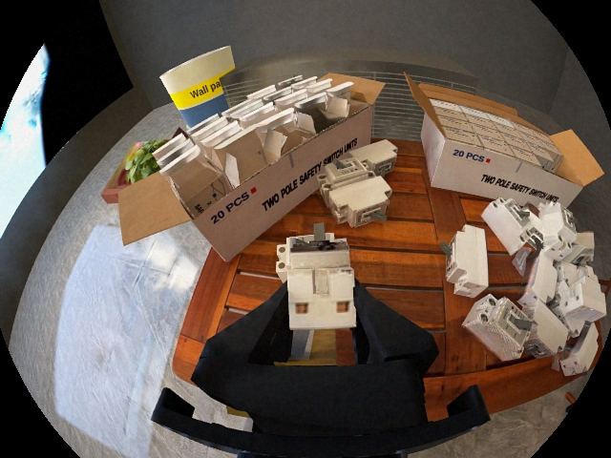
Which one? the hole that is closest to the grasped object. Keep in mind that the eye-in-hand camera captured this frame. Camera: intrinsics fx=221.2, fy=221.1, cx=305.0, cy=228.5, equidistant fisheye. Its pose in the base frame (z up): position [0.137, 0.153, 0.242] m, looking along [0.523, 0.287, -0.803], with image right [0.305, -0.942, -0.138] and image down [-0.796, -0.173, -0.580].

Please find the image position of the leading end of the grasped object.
(323, 311)

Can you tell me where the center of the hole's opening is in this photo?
(286, 336)

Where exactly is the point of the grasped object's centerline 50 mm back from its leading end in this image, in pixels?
(320, 241)

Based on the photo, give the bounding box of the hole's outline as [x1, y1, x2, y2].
[244, 324, 314, 354]

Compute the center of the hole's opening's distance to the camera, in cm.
17.6 cm

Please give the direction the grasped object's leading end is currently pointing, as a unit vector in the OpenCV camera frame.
[0.06, 0.99, -0.11]

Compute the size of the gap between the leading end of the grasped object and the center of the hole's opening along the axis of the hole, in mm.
20.8 mm

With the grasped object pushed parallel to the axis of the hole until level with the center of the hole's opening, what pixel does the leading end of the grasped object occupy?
(324, 338)

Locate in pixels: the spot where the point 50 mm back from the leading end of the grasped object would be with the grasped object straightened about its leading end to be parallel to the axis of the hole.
(320, 242)

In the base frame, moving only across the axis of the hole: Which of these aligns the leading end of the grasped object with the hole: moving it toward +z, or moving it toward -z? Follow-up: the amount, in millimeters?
Unclear from this view: probably between 14.0 mm -z and 3.0 mm -z. I'd look again from closer, or from another side.

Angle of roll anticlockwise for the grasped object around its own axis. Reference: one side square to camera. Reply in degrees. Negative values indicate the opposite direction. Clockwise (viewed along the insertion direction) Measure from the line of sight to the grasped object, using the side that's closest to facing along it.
-1.3

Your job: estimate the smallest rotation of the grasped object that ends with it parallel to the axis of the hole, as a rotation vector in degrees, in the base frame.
[-1, 5, 0]

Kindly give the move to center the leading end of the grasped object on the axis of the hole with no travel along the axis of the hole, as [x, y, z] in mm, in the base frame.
[-6.1, 29.3, -5.7]

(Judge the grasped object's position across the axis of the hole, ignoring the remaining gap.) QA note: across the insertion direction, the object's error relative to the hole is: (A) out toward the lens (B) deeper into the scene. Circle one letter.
A

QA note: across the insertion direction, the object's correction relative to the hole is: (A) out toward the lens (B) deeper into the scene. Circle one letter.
B

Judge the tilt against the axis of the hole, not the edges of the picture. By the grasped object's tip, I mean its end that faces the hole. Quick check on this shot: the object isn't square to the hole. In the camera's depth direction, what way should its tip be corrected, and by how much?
Toward the camera, 4.8°

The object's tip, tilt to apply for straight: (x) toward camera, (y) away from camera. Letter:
x

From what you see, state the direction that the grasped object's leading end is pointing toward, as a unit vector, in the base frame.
[-0.83, -0.26, -0.49]
